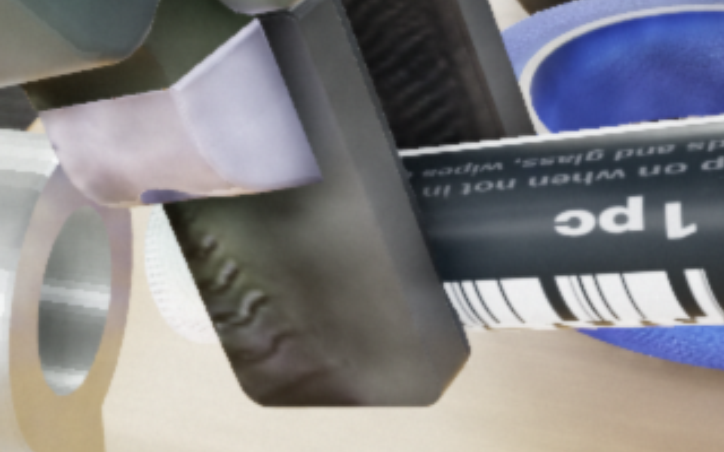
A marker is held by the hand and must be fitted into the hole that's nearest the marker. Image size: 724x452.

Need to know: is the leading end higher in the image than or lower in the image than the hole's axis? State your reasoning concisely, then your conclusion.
Leading end at [200, 256], hole at [76, 300]
Gap along the axis ≈ 11.6 mm
Pushed straight in, it lands at [97, 243]
Its miss has a component of 59.6 px toward the top of the picture
Scale that way ≈ 9.47 px/mm
Offset = 59.6 / 9.47 = 6.3 mm
Final answer: higher

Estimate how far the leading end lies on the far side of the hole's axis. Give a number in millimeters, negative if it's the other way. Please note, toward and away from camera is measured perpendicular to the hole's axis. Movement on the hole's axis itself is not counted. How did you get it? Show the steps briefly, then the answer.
Leading end at [200, 256], hole at [76, 300]
Gap along the axis ≈ 11.6 mm
Pushed straight in, it lands at [97, 243]
Its miss has a component of 13.5 px further from the camera
Scale that way ≈ 3.4 px/mm
Offset = 13.5 / 3.4 = 4.0 mm
Final answer: 4.0

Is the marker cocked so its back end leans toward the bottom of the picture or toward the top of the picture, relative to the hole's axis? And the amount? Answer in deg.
8 deg up

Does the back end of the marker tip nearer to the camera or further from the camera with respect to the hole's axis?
nearer
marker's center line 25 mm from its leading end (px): [402, 242]
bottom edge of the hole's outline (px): [63, 395]
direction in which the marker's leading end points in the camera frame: [-0.75, 0.07, 0.65]
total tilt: 25 deg
